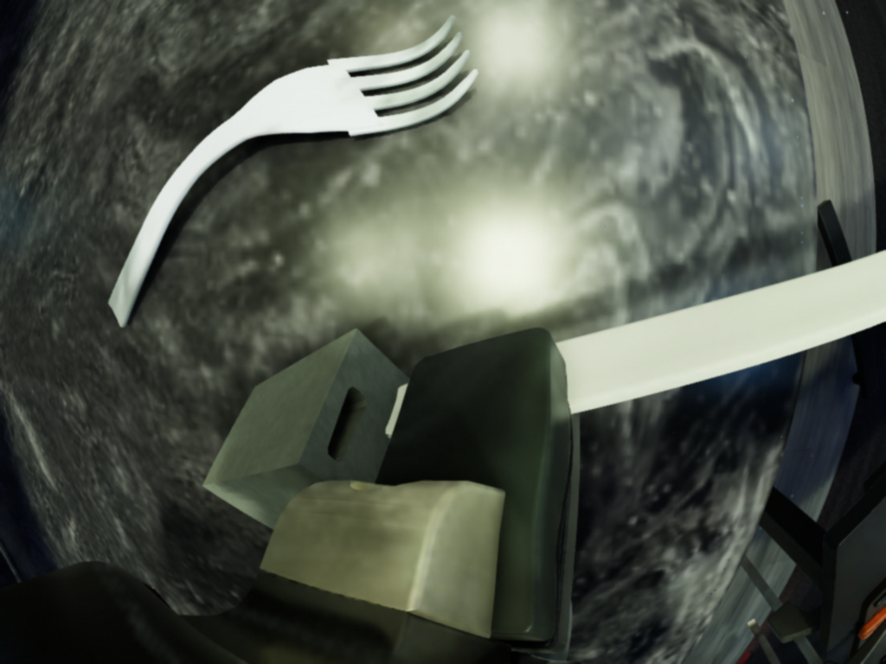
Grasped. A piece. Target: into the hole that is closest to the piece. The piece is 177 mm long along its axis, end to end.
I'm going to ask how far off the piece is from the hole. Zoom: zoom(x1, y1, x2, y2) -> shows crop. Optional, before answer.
zoom(270, 120, 780, 630)
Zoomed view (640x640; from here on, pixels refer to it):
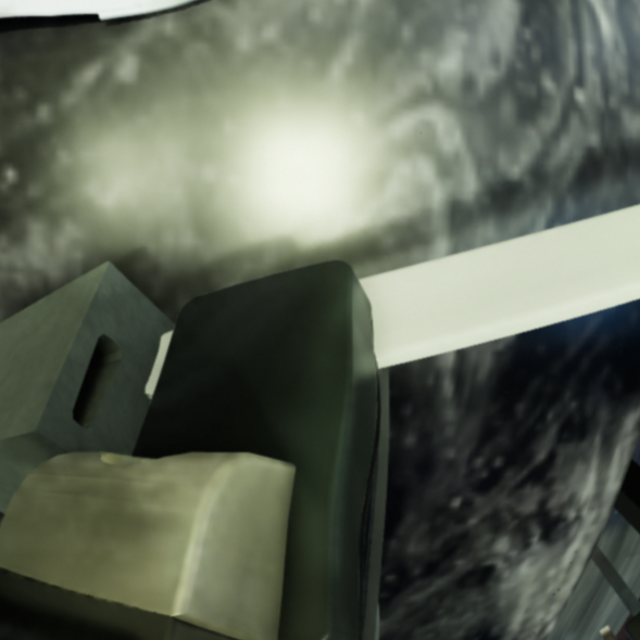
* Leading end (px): [160, 368]
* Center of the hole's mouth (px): [98, 381]
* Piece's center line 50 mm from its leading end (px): [569, 274]
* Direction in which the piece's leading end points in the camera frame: [-0.85, 0.25, 0.46]
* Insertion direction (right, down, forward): [-0.79, 0.37, 0.50]
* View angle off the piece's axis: 53.4 deg
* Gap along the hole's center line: 5 mm
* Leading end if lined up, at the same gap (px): [127, 371]
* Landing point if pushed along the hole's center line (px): [132, 377]
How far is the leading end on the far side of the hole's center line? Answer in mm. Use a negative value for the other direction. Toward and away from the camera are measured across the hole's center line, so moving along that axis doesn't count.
6
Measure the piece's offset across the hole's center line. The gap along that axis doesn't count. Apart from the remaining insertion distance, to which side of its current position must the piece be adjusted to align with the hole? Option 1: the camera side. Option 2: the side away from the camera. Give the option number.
1
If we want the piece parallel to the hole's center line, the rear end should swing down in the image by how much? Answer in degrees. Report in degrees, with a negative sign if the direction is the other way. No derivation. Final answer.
-7.1
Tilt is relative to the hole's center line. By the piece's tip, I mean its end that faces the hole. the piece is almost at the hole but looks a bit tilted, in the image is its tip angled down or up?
its tip is angled up.
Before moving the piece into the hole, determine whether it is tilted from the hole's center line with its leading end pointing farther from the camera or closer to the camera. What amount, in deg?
Closer, 3.2 deg
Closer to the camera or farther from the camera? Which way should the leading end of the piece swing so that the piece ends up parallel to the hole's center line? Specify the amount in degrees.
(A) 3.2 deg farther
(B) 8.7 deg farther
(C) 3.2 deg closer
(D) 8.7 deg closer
A
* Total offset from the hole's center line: 6 mm
